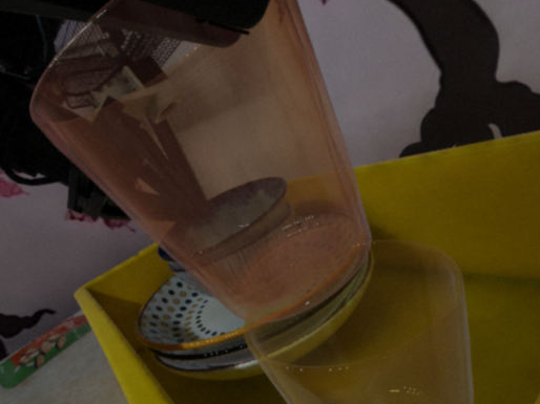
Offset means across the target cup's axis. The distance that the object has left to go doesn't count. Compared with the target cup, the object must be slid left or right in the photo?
Right
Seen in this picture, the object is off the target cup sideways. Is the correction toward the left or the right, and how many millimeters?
Toward the right, 11.7 mm
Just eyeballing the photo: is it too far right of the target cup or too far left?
It's too far left.
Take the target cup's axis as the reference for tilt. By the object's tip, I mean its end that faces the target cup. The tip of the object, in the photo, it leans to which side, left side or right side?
right
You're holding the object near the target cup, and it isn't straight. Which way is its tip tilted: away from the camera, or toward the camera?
away
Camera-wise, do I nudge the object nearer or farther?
nearer
